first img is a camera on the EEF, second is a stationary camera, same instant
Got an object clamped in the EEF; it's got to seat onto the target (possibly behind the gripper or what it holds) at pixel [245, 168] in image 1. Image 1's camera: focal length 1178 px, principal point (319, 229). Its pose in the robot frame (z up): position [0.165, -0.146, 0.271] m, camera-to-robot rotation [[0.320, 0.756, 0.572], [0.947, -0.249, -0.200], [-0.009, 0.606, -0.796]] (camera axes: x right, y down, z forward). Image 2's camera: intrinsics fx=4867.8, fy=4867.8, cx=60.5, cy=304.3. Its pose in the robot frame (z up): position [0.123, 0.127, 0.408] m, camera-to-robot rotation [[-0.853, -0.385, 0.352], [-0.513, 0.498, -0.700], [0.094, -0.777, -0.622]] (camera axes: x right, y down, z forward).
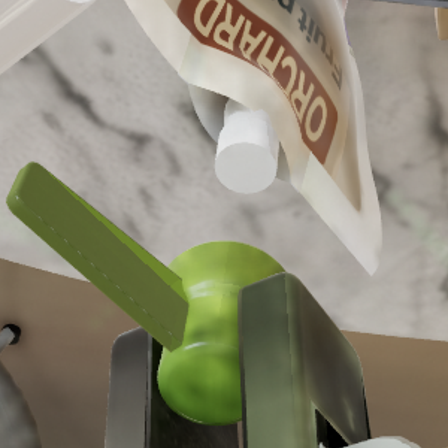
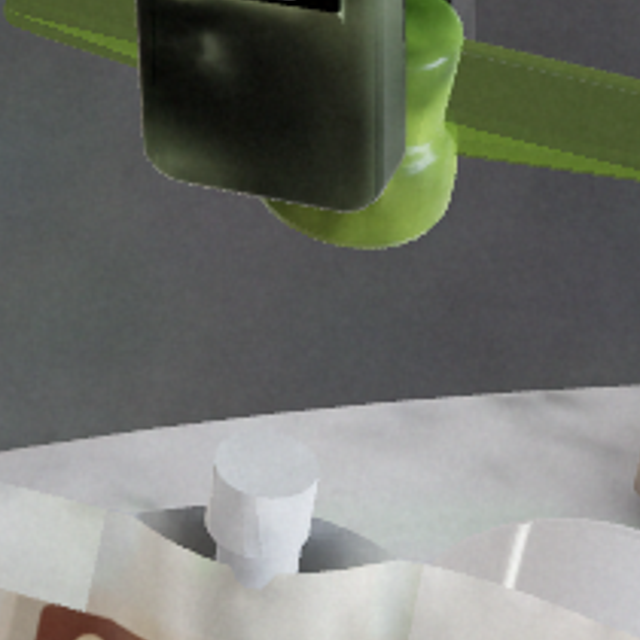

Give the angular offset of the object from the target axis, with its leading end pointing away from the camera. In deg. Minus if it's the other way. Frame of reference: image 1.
+4.6

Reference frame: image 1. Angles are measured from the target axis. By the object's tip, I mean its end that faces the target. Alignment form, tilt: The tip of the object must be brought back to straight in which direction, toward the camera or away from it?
The tip must be brought back 4.6° toward the camera.

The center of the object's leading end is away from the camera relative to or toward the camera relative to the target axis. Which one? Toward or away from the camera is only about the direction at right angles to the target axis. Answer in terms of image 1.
toward

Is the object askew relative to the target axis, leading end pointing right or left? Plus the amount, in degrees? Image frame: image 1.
1.3° right
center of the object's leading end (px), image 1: (228, 288)
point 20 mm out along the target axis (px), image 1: (237, 246)
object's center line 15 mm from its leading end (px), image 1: (218, 359)
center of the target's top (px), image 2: (267, 463)
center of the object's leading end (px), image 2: (343, 196)
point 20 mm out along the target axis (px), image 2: (293, 296)
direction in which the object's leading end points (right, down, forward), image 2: [-0.16, 0.74, 0.66]
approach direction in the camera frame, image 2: [-0.09, 0.78, 0.62]
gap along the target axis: 33.8 mm
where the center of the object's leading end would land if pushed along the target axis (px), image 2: (295, 486)
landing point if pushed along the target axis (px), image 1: (244, 147)

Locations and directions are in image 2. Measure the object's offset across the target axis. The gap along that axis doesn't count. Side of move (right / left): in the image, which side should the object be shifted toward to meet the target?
Left

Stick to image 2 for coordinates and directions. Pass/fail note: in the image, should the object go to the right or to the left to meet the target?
To the left
